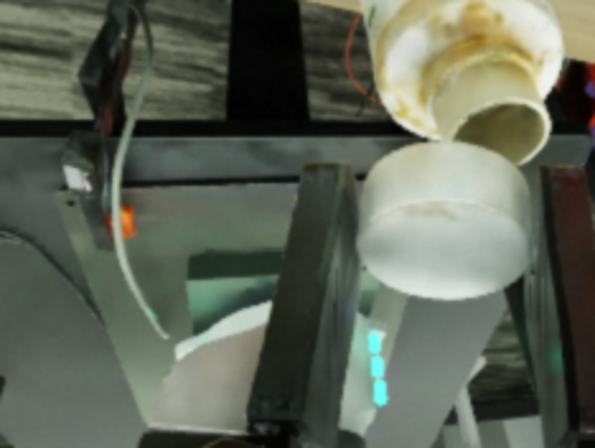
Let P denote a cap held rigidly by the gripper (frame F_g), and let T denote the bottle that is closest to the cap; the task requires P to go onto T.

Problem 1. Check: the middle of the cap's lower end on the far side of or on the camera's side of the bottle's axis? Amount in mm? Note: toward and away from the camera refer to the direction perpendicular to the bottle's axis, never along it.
camera's side, 10.9 mm
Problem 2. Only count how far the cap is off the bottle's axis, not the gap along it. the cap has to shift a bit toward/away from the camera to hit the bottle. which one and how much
away, 10.9 mm
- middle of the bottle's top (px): [499, 139]
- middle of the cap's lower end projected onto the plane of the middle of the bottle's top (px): [425, 125]
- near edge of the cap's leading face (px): [423, 140]
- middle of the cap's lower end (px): [446, 197]
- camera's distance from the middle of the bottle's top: 11.3 cm
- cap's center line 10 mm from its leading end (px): [444, 249]
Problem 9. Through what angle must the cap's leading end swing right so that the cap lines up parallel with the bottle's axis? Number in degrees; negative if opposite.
-14
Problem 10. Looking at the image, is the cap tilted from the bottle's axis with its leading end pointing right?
yes
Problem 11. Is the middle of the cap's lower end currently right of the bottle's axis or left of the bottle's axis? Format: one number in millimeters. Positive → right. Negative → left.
-12.3
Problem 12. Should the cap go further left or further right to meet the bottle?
right
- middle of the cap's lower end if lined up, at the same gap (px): [527, 208]
